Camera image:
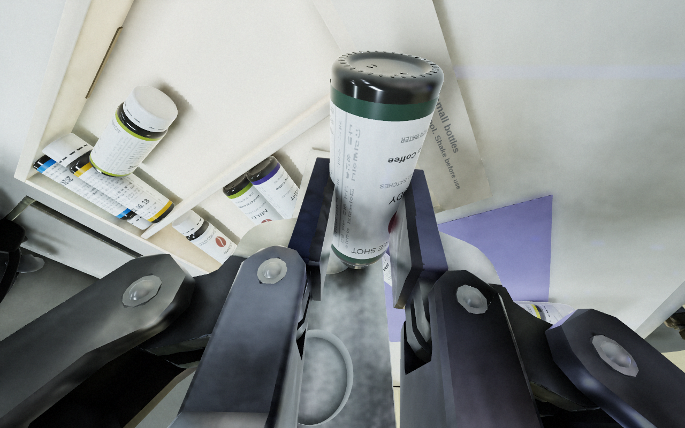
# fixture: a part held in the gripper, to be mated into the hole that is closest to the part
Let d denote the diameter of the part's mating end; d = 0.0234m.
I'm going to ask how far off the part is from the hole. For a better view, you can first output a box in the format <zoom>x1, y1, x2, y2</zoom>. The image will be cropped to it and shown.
<zoom>220, 50, 530, 360</zoom>
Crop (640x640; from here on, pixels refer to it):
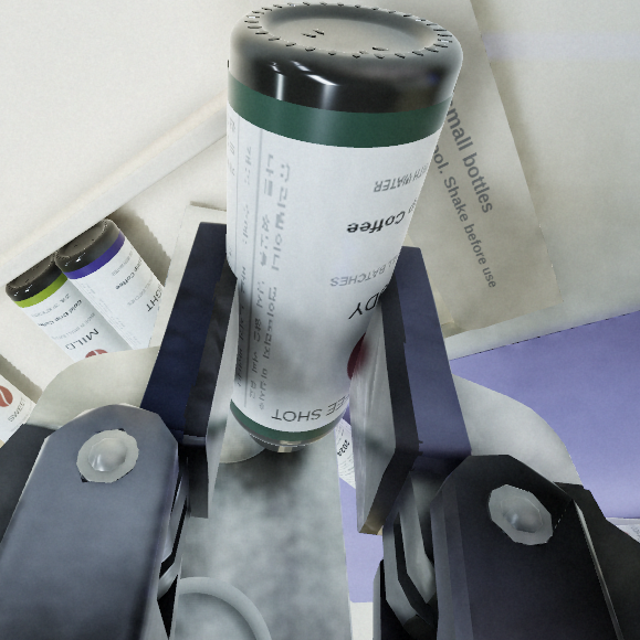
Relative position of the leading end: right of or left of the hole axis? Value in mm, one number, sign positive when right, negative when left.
12.3
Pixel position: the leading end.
[281, 418]
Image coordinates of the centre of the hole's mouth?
[223, 411]
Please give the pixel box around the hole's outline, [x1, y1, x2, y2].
[166, 367, 278, 462]
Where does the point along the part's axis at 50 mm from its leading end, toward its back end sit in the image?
[317, 206]
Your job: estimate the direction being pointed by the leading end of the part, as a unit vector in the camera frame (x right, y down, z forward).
[-0.05, 0.68, 0.73]
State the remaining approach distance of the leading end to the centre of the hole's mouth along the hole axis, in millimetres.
3.1 mm
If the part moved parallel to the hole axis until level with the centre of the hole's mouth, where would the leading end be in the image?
[278, 426]
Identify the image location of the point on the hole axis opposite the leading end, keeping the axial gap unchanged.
[225, 403]
